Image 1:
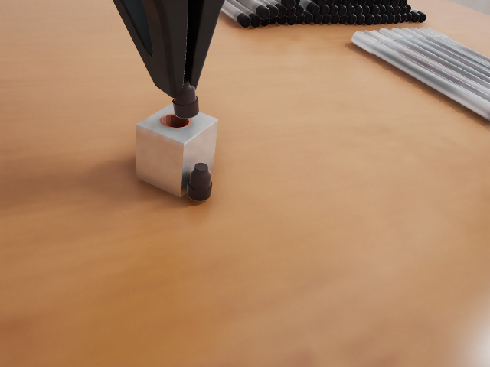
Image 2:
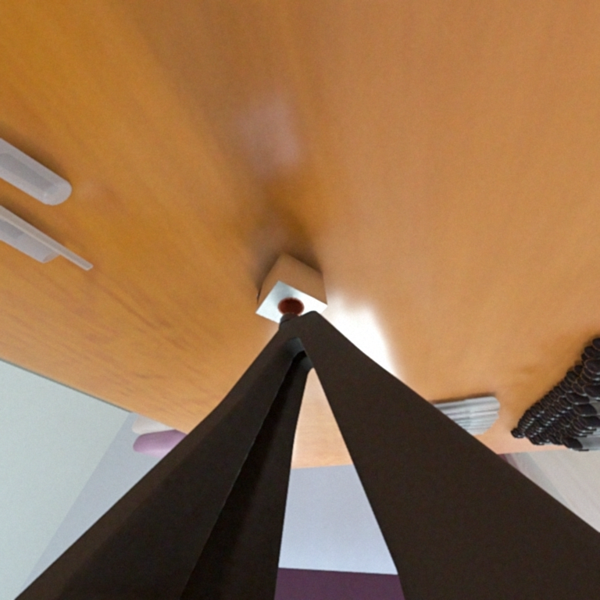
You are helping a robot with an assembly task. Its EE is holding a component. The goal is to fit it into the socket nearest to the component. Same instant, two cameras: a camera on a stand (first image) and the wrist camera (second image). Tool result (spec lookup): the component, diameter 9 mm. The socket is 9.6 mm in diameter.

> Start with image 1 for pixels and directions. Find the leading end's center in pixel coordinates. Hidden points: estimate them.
[187, 113]
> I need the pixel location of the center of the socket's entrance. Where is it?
[175, 120]
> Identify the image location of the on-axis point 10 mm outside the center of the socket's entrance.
[176, 95]
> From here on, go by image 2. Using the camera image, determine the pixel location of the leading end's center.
[290, 320]
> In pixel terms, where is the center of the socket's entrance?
[291, 307]
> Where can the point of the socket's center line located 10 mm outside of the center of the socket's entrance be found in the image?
[290, 325]
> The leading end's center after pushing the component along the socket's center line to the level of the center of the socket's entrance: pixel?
[290, 314]
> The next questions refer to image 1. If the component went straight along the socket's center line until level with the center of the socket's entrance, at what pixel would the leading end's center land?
[186, 122]
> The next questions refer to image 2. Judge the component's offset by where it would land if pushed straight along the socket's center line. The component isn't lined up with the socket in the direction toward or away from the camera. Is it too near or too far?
Too far
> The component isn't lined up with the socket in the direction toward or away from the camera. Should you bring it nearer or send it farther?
Nearer
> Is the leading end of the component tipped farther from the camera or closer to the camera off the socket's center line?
Farther
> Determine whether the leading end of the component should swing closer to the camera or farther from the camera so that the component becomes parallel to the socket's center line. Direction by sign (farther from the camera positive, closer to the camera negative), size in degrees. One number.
-10
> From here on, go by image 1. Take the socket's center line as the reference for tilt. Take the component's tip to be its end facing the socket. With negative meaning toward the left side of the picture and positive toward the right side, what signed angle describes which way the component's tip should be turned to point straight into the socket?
-10°
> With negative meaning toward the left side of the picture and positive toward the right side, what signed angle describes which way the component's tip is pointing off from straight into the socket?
+10°
